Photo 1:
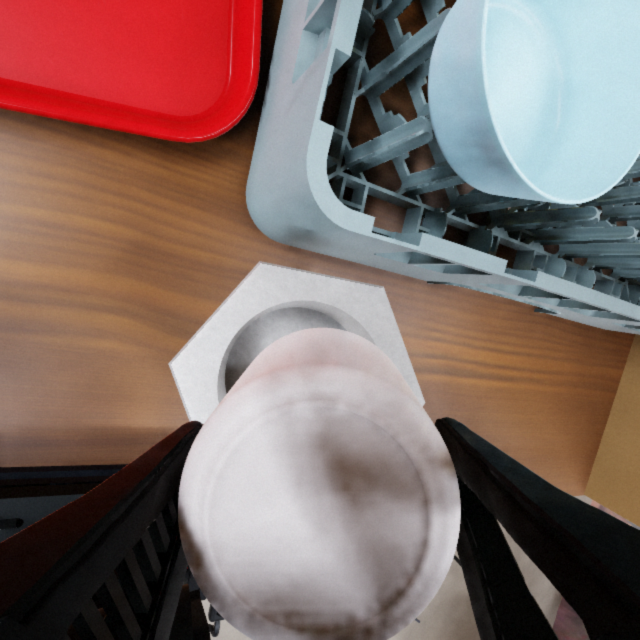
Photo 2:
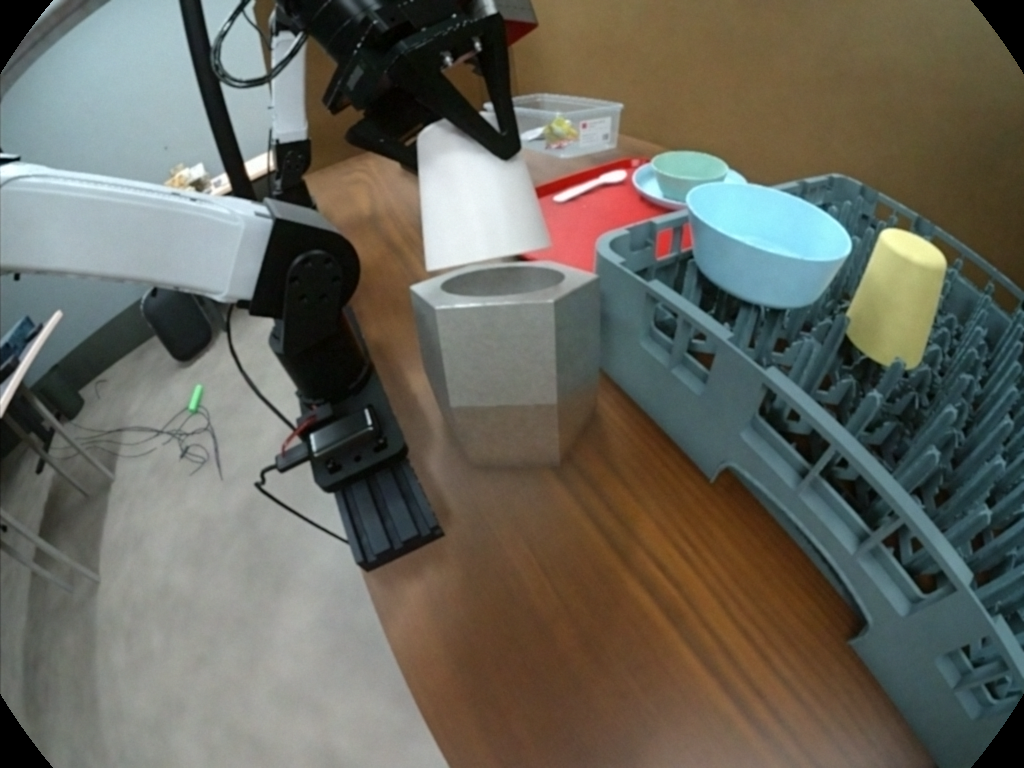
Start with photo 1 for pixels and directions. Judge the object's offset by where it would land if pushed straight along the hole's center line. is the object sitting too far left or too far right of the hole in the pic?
too far right
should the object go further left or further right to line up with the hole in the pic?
further left
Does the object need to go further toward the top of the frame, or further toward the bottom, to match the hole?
Further toward the top
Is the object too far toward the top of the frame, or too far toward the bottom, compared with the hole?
Too far toward the bottom
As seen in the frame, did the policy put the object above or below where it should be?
Below
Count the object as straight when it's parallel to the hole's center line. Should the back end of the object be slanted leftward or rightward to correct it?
It should be slanted rightward.
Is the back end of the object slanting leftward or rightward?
It slants leftward.
